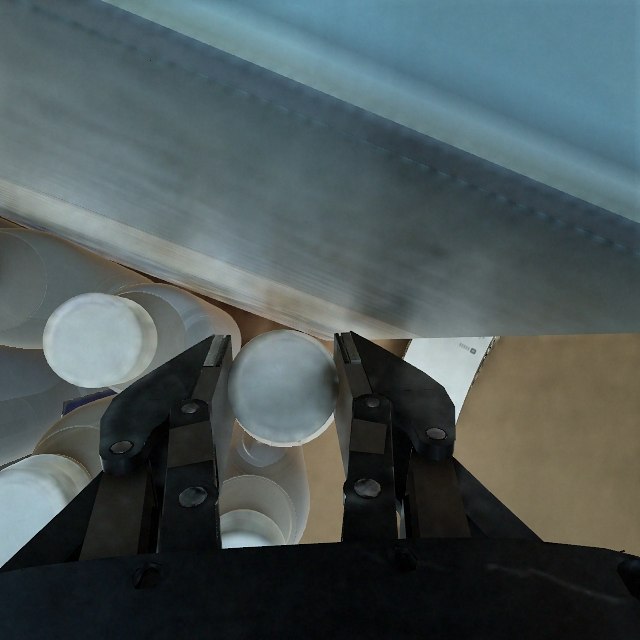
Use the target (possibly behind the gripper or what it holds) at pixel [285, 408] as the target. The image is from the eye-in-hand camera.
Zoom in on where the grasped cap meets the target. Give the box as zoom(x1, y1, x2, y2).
zoom(220, 280, 410, 470)
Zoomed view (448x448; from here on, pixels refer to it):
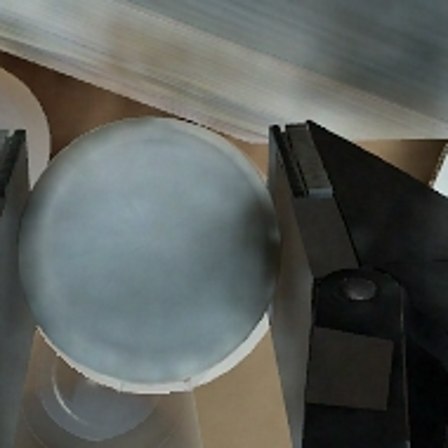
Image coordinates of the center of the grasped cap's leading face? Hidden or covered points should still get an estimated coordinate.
x=151, y=259
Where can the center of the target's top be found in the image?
x=155, y=302
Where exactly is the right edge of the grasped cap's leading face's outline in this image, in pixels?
x=270, y=258
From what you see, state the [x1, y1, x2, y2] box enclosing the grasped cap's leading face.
[30, 143, 269, 384]
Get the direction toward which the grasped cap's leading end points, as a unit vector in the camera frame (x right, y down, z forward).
[-0.08, 0.28, 0.96]
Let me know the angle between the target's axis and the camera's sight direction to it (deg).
8.9°
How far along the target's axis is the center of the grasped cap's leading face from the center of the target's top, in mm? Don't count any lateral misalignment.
Unclear when looking along the axis: probably 4 to 20 mm. A side view would help.
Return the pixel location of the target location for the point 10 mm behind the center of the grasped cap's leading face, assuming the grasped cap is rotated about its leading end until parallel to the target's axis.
x=150, y=269
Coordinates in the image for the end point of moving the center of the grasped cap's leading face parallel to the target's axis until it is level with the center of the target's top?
x=151, y=252
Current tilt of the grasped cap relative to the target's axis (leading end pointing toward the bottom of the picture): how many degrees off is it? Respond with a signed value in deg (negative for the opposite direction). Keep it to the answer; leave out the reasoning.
13.1
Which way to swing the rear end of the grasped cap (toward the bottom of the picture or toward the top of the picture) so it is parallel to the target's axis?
Down
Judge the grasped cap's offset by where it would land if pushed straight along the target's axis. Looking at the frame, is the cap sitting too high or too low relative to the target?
Too high
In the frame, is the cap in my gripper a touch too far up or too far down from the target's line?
up
